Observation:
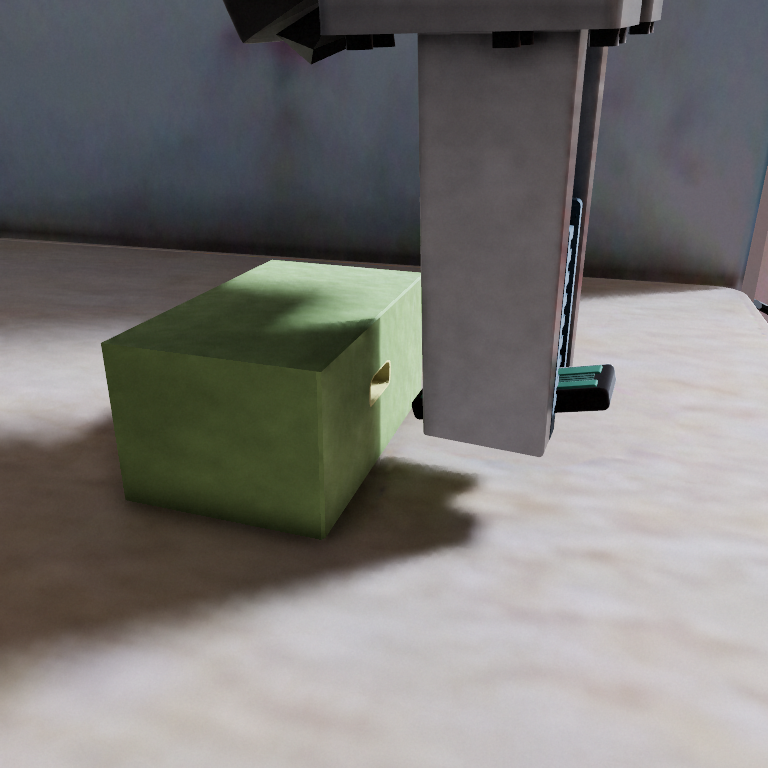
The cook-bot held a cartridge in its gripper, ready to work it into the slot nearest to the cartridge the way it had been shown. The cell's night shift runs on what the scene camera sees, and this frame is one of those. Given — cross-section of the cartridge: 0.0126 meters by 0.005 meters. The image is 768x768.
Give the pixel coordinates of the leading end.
(421,398)
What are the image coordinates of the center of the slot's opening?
(380,381)
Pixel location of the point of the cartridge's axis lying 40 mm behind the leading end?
(612,386)
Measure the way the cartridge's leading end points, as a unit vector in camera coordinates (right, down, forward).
[-0.89, 0.07, 0.46]
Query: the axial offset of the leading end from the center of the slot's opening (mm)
9.4 mm
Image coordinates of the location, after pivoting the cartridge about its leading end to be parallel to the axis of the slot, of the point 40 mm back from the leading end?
(613,424)
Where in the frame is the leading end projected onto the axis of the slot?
(421,387)
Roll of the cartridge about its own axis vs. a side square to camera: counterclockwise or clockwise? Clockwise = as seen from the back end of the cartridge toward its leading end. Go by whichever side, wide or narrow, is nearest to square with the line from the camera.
counterclockwise
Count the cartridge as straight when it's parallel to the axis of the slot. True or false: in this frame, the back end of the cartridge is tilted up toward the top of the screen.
True
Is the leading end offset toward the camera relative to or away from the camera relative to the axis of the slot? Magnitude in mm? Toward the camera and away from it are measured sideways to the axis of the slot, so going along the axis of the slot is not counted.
away, 0.9 mm
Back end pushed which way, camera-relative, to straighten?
Away from the camera.
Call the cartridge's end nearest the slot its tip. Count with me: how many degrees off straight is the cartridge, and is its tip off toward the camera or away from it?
12 degrees, away from the camera.
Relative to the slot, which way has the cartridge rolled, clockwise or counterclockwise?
counterclockwise
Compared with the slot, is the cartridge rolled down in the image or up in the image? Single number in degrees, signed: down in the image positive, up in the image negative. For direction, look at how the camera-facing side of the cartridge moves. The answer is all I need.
5
